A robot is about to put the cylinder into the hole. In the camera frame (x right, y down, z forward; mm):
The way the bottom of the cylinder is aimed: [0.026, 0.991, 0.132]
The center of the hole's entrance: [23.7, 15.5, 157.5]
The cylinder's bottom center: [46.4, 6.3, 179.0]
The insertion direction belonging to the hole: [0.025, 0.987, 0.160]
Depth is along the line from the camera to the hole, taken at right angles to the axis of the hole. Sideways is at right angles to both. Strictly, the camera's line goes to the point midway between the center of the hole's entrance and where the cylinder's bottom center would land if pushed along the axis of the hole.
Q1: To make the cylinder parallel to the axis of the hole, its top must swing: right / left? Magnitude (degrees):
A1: Right, 0.4°
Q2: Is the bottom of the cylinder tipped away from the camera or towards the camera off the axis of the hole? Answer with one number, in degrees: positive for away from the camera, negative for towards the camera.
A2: -1.6
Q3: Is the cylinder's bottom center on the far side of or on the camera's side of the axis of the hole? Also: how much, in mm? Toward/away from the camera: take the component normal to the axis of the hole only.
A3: Far side, 26.8 mm
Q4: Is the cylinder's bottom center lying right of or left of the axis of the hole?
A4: Right
